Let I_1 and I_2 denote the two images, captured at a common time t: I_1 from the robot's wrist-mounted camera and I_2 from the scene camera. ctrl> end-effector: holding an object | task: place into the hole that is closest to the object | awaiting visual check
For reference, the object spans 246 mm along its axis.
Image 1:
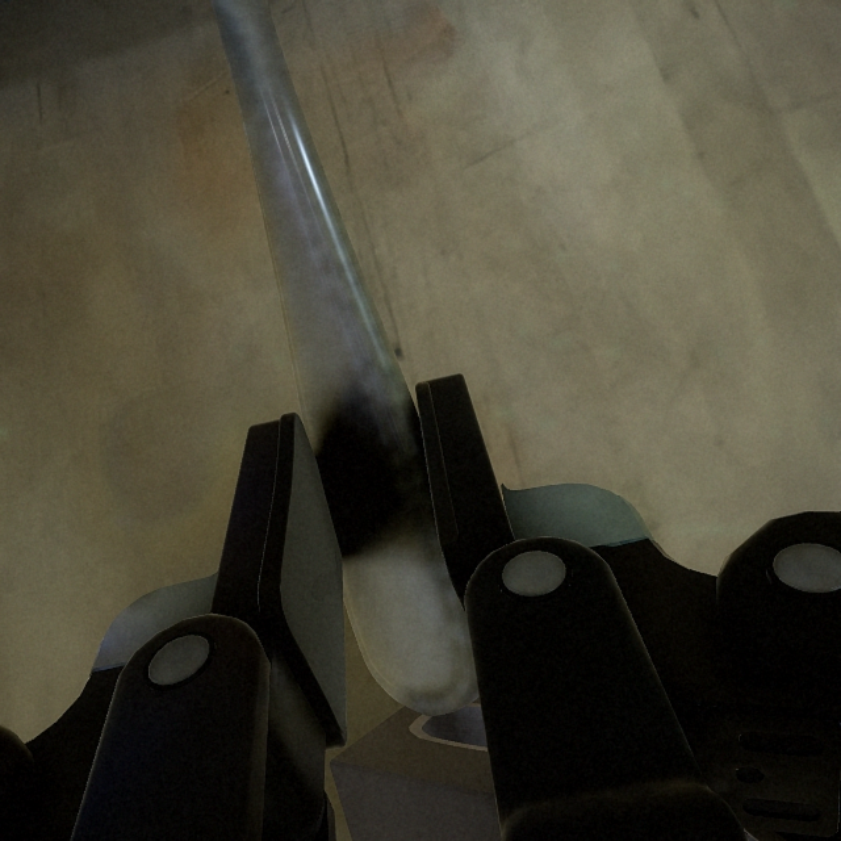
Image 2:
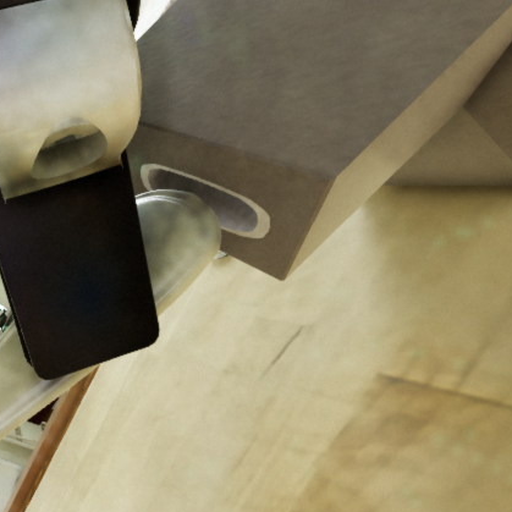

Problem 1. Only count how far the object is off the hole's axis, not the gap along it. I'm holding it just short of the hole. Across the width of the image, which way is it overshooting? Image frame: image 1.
To the left.

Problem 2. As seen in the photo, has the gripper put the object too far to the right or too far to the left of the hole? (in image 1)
It has put it too far to the left.

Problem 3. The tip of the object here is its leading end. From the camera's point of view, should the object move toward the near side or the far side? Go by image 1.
Toward the far side.

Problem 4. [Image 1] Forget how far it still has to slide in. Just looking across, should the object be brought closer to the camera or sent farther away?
farther away
